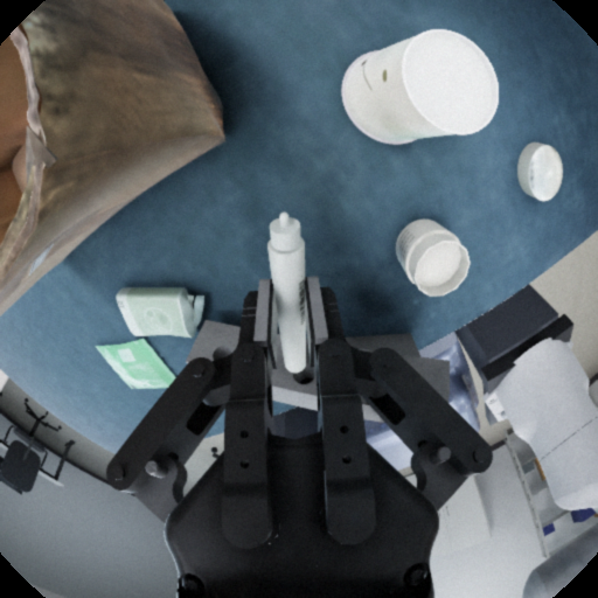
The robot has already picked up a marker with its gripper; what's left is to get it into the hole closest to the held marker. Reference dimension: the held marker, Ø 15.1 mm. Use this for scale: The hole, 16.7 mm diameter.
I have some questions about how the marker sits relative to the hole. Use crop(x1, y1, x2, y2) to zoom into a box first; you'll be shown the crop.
crop(220, 300, 340, 420)
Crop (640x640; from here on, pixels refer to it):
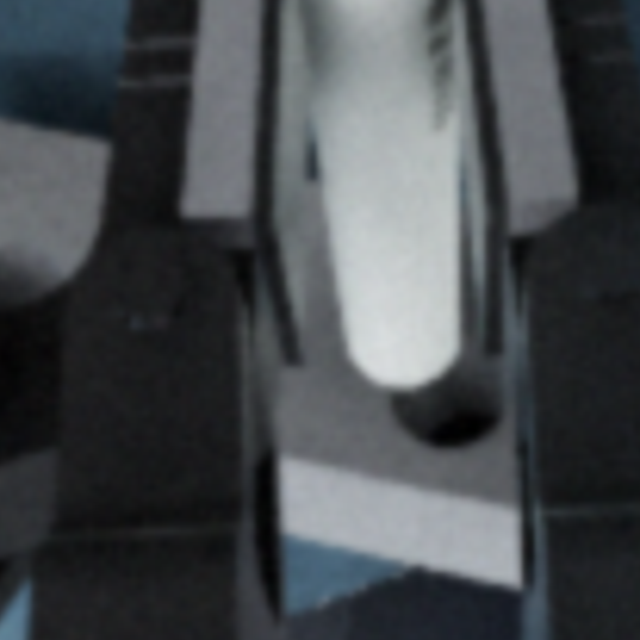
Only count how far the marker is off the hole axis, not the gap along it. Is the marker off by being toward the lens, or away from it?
Away from the lens, 5.5 mm.
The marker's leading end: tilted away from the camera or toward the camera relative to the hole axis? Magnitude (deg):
toward, 1°
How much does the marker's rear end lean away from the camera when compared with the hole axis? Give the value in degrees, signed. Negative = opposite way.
1
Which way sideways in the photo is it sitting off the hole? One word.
left
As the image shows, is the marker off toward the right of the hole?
No
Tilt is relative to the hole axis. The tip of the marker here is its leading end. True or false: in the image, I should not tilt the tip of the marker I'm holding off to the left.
True
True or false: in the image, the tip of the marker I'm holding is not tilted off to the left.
False
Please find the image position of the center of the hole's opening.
(449, 391)
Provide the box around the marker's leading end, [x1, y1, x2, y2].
[346, 288, 460, 389]
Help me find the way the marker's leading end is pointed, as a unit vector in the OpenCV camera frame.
[0.03, 0.65, 0.76]
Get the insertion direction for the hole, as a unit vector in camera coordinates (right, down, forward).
[0.13, 0.60, 0.79]
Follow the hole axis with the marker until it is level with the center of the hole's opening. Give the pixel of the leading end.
(413, 365)
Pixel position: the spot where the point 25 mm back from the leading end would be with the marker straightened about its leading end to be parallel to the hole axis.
(374, 255)
